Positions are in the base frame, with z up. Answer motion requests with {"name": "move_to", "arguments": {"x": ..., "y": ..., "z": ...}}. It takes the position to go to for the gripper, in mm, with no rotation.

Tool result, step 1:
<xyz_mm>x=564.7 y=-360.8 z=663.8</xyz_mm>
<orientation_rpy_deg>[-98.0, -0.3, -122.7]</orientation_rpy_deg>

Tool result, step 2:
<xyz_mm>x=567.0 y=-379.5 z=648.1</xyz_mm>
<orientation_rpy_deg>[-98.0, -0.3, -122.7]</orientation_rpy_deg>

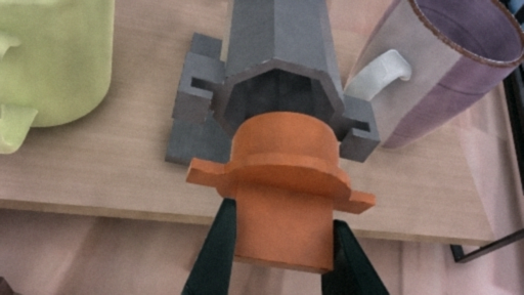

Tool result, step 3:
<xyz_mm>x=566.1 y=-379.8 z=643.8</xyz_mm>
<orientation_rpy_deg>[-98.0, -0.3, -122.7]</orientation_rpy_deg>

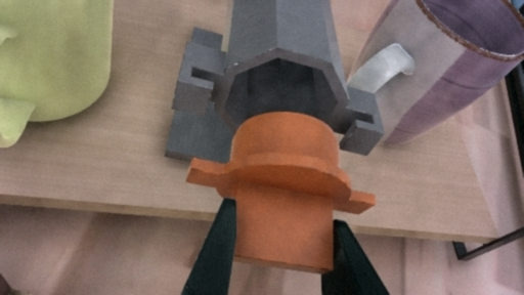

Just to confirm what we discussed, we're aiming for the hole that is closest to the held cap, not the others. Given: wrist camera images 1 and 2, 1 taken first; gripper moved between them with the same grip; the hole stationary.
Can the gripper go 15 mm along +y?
{"name": "move_to", "arguments": {"x": 566.1, "y": -364.8, "z": 643.8}}

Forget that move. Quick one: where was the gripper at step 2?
x=567.0 y=-379.5 z=648.1

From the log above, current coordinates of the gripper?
x=566.1 y=-379.8 z=643.8
